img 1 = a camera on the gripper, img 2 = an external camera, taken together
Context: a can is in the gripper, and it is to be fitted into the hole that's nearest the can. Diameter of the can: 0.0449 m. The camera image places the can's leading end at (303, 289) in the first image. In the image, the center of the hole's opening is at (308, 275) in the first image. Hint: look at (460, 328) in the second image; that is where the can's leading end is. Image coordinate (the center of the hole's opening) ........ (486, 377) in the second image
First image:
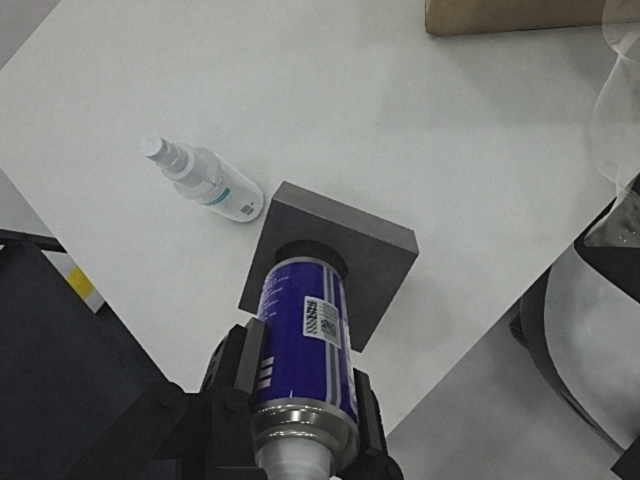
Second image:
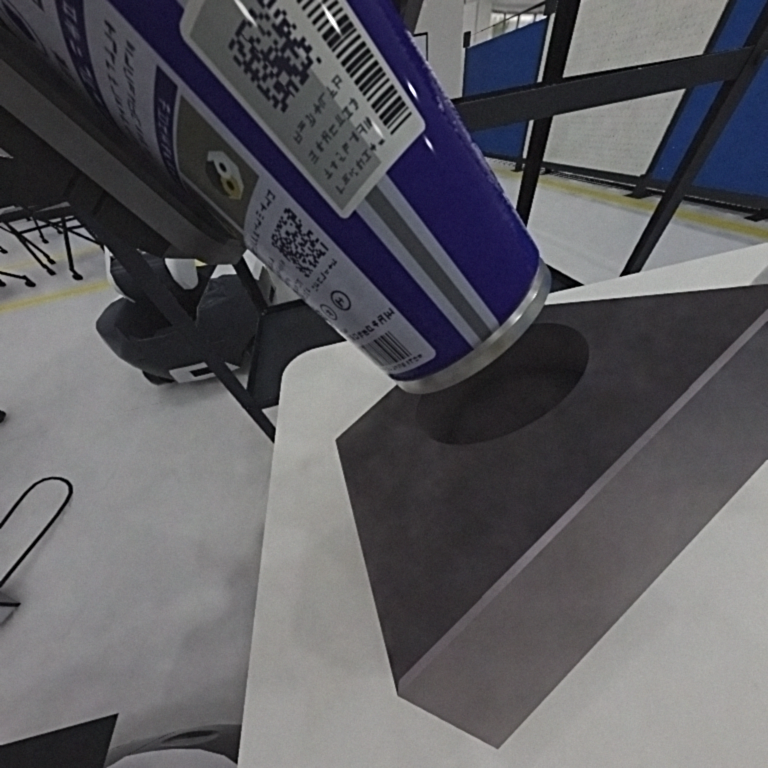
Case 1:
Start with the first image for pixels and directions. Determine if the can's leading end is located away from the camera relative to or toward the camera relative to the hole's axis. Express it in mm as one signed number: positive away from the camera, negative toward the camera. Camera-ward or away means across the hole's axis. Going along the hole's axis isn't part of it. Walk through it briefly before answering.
The first image: leading end at (303, 289), hole at (308, 275)
The second image: leading end at (460, 328), hole at (486, 377)
Let g be the gap along the axis, d the offset away from the first image's camera, and s the offset to the right in the first image
s ≈ -0.2 mm
In the first image it looks 8.2 mm out along the axis: 0.56 g + 0.83 d = 8.2
In the second image it looks 14.4 mm out along the axis: 0.86 g + 0.45 d - 0.26 s = 14.4
Solving: g = 17.8 mm, d = -2.1 mm
Answer: -2.1
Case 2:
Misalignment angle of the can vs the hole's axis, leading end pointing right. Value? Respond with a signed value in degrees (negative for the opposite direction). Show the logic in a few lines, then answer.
Leading end at (303, 289)
50 mm back along its center line: (300, 358)
If it were straight, that would be at (285, 355)
The difference has a component of 14.9 px right
At about 2.28 px/mm, that's 14.9 / 2.28 = 6.5 mm
Its back end leans asin(6.5 / 50) = 7° that way, so its leading end points left
Answer: -7
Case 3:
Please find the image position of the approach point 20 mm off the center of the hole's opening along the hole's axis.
(302, 295)
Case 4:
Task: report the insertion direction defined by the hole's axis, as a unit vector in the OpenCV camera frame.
[0.12, -0.46, 0.88]
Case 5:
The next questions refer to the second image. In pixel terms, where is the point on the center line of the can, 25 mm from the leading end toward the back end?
(396, 251)
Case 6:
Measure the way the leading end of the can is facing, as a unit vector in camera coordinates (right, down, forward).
[0.69, 0.62, 0.36]
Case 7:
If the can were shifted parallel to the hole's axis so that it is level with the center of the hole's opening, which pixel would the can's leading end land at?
(492, 377)
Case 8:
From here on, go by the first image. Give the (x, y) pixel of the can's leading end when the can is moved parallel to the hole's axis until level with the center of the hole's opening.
(308, 272)
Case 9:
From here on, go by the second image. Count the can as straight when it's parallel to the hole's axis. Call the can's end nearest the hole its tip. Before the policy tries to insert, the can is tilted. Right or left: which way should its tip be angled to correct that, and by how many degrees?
Left, 6 degrees
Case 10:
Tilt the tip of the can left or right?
Left
